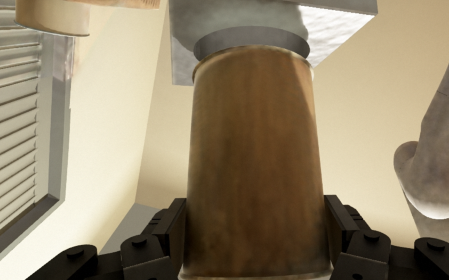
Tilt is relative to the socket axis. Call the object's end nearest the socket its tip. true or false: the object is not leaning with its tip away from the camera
false

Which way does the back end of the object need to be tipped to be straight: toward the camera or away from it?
The back end needs to be tipped away from the camera.

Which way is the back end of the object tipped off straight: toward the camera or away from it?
The back end is tipped toward the camera.

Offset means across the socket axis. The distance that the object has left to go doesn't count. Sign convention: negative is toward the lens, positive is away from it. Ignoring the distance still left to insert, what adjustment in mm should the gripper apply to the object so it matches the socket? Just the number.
5
